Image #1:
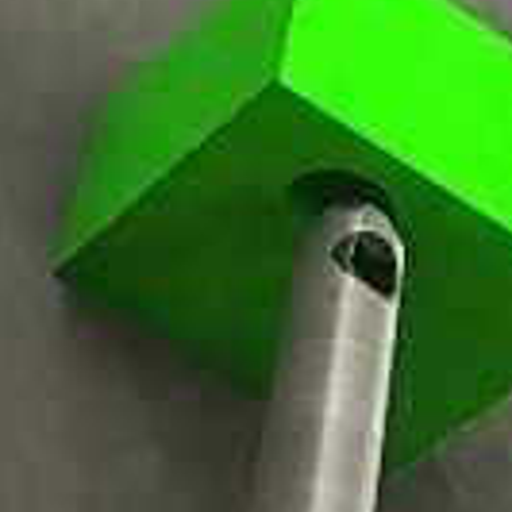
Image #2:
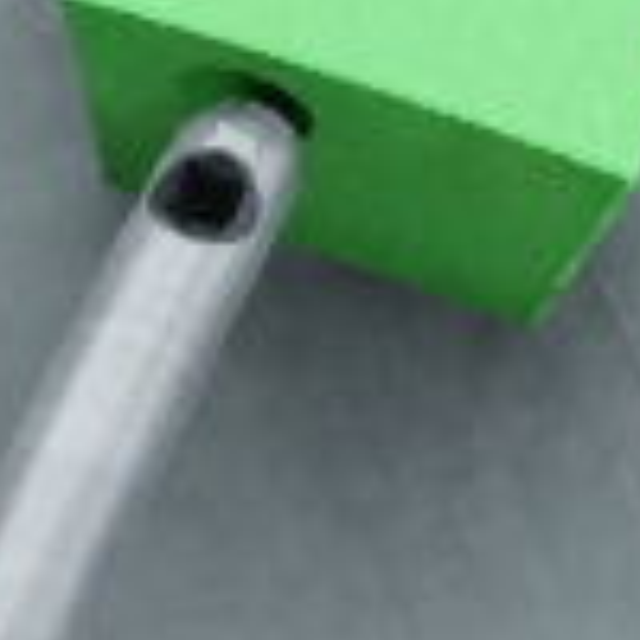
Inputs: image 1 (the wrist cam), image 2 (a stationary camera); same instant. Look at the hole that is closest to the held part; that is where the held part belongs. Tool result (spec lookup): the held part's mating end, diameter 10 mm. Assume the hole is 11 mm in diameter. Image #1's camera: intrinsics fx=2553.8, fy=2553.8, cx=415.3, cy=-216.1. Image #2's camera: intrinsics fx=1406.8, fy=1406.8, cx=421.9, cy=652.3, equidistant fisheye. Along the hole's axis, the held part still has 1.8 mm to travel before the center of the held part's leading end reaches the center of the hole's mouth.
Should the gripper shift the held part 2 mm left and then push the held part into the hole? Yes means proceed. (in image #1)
No. Swing the held part's rear end 9 degrees away from the camera, pivoting on its leading end. Then make that move, and push it straight in.
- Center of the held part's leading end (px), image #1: [353, 229]
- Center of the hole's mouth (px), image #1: [337, 211]
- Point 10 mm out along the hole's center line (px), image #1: [322, 292]
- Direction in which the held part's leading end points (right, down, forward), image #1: [0.07, -0.48, 0.88]
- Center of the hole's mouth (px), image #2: [245, 104]
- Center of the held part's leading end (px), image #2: [256, 126]
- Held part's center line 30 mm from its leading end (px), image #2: [80, 472]
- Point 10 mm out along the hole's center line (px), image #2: [198, 219]
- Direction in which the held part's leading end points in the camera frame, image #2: [0.35, -0.90, 0.24]
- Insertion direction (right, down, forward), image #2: [0.31, -0.95, 0.09]
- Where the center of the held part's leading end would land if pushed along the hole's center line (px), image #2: [264, 106]
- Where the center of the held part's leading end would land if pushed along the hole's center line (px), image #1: [356, 215]

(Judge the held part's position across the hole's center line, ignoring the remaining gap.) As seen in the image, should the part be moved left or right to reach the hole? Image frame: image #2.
Left

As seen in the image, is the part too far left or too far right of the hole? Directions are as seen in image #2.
Too far right

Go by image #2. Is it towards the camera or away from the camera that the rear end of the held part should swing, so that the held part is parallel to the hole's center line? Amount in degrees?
Away, 8 degrees

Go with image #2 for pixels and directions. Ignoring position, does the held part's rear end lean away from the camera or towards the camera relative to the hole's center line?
Towards
